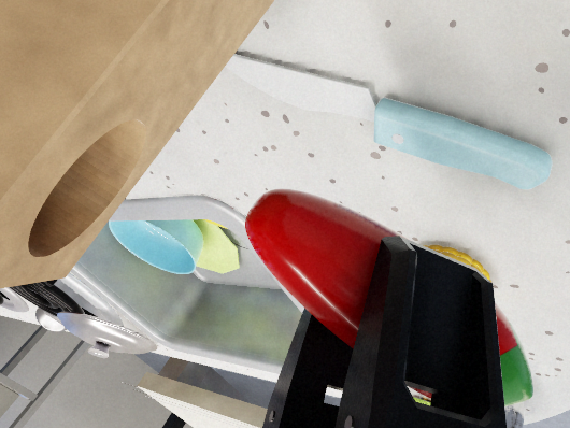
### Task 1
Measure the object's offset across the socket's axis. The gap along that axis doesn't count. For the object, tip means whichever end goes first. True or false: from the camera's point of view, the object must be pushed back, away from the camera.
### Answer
False
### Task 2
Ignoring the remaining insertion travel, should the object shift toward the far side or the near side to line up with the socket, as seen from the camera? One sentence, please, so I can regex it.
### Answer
It should shift toward the near side.
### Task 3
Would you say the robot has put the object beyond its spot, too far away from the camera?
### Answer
Yes
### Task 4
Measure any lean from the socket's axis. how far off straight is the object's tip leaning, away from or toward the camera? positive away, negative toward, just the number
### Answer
-7°
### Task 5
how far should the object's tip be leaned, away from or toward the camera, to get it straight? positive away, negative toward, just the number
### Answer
+7°
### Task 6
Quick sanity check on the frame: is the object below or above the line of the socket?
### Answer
Above
